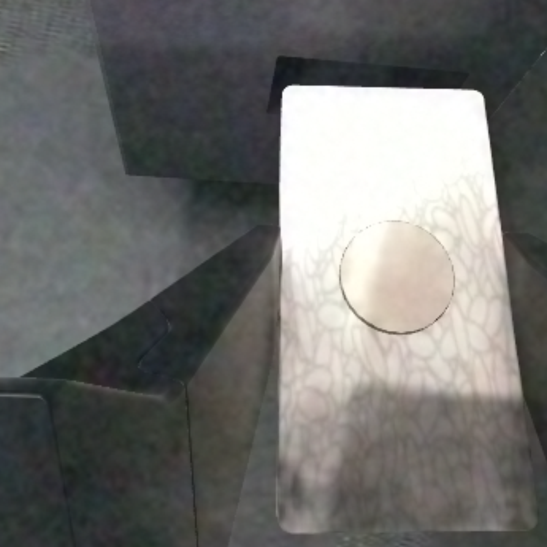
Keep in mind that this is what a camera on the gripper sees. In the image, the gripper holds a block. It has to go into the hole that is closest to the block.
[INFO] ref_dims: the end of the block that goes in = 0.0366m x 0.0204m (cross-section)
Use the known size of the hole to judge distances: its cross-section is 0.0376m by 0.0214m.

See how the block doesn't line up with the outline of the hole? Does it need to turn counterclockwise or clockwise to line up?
clockwise
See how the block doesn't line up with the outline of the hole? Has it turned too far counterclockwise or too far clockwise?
counterclockwise
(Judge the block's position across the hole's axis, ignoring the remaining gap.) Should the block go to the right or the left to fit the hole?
It should go to the left.
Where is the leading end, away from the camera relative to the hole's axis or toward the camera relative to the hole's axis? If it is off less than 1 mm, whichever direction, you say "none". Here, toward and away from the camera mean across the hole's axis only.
Toward
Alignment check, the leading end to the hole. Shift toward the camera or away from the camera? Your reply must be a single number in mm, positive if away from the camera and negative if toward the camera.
3.7
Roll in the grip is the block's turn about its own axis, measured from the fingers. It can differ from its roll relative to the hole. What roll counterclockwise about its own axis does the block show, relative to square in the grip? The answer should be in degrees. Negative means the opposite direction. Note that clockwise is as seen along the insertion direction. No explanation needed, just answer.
-4
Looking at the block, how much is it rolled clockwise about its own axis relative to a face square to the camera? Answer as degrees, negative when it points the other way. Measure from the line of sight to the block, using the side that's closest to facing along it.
10
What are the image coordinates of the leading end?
(375, 114)
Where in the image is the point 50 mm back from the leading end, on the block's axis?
(389, 383)
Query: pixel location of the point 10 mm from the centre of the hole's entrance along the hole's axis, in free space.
(365, 137)
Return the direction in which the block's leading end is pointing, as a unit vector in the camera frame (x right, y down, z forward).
[-0.01, -0.91, 0.42]
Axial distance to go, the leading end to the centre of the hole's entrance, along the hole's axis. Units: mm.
6.9 mm
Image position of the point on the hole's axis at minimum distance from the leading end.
(364, 123)
